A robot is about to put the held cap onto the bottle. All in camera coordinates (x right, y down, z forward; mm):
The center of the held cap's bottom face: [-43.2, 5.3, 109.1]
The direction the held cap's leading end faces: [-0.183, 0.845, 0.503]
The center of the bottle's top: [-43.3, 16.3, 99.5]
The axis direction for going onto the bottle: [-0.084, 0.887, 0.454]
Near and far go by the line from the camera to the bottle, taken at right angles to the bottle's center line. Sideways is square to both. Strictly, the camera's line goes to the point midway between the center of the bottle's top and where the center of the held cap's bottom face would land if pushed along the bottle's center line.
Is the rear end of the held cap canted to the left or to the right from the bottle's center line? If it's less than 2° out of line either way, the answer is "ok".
right
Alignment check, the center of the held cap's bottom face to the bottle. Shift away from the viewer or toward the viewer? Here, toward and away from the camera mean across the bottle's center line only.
toward
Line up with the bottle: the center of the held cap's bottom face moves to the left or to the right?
left
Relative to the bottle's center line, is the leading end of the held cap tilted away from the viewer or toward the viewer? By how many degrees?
away, 6°
